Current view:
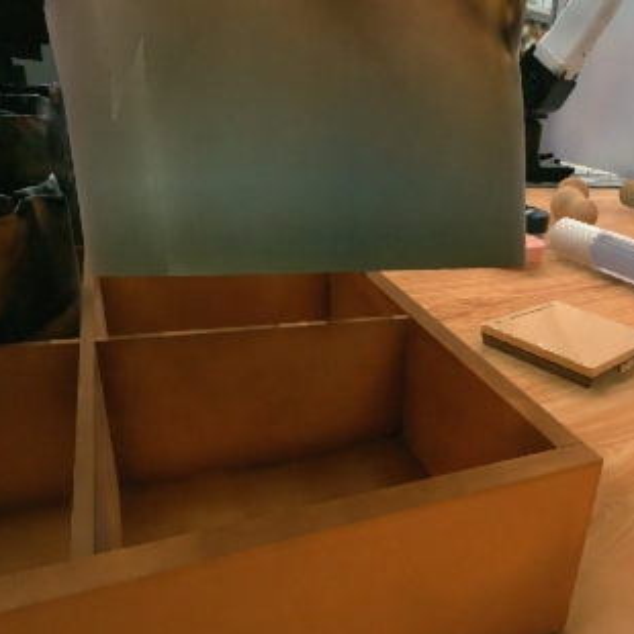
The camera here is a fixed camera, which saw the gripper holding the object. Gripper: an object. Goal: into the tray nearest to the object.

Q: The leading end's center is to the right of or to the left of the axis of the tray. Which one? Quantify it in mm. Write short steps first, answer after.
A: Leading end at [312, 272], tray at [311, 391]
Gap along the axis ≈ 28.0 mm
Pushed straight in, it lands at [313, 392]
Its miss has a component of 1.9 px right
Scale that way ≈ 4.67 px/mm
Offset = 1.9 / 4.67 = 0.4 mm
Answer: Right, 0.4 mm

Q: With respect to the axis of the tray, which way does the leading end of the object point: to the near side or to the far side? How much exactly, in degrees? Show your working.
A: If it were straight, the object would be seen about 73° from end-on
It's seen about 89° from end-on
Its upper end leans 89 - 73 = 16° to the far side, so its leading end points to the near side
Answer: Near side, 16 degrees

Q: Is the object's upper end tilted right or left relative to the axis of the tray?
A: Left

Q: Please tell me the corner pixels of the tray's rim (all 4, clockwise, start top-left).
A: [92, 339], [410, 316], [560, 450], [91, 559]

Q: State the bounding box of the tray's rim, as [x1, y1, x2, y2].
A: [91, 316, 560, 559]
